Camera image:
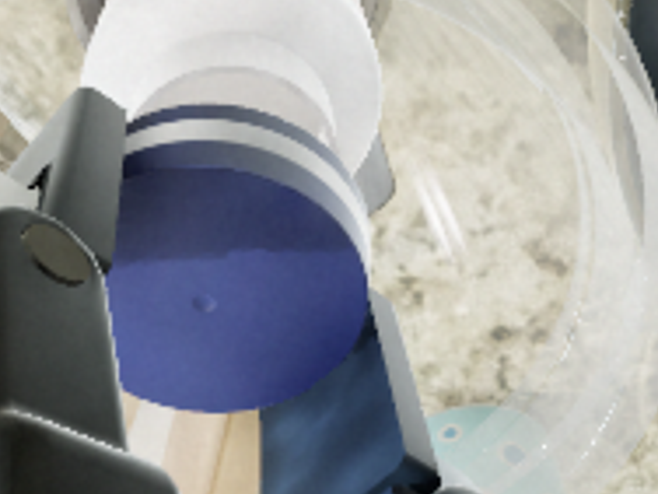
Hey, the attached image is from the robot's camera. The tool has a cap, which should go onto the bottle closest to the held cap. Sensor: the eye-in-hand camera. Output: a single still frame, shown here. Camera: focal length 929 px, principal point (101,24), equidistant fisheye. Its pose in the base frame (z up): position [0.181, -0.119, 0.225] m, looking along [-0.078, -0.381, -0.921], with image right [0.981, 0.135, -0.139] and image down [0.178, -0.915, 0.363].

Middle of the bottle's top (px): (229,166)
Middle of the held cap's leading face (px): (213,237)
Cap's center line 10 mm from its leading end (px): (206,285)
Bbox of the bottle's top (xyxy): [120, 65, 339, 255]
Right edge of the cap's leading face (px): (367,245)
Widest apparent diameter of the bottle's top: 219 px
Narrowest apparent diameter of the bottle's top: 190 px
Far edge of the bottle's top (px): (224,256)
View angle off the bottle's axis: 30°
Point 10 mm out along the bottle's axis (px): (228,203)
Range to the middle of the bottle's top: 13.4 cm
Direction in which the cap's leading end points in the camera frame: [0.18, -0.40, 0.90]
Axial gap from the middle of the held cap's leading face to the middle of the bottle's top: 16.1 mm
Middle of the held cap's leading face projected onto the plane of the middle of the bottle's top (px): (217,174)
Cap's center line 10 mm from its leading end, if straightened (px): (210,283)
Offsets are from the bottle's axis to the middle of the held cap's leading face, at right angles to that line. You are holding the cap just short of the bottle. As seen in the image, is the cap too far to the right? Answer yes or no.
No
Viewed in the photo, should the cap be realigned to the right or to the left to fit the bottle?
Right
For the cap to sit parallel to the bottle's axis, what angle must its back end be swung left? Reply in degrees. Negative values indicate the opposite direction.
-2
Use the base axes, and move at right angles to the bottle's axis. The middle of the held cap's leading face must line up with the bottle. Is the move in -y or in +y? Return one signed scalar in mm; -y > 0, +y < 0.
-1.7
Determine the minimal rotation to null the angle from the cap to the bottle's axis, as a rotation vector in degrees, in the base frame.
[-3, 2, 0]
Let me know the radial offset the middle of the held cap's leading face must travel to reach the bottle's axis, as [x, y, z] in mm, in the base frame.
[1.5, 1.7, 0.0]
